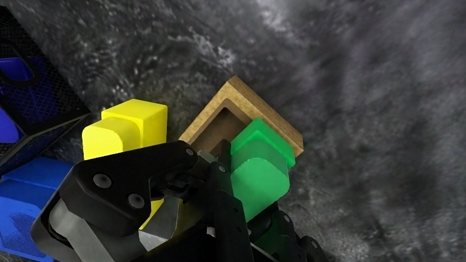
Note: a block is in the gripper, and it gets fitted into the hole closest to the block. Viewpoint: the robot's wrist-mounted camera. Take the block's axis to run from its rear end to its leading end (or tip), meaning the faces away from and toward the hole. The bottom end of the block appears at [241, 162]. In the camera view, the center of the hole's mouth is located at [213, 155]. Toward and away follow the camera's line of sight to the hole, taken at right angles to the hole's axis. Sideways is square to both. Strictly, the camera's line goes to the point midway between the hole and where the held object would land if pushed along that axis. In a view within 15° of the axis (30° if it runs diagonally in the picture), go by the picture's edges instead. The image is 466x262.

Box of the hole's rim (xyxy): [169, 105, 263, 197]
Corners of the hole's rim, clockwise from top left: [224, 105], [263, 140], [204, 197], [169, 168]
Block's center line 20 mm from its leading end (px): [239, 180]
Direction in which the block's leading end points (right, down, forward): [0.10, -0.44, 0.89]
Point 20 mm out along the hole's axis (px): [204, 169]
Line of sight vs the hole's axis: 31°
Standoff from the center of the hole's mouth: 0.004 m
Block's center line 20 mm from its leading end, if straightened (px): [236, 177]
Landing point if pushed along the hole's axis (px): [242, 160]
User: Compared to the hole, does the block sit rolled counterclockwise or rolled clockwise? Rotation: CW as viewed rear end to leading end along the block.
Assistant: Clockwise
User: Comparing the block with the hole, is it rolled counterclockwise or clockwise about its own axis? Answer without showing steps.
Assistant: Clockwise
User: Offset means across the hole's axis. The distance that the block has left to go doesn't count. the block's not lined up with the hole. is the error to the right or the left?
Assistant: to the right
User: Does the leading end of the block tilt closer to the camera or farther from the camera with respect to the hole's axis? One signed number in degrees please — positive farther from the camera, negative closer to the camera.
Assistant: -2
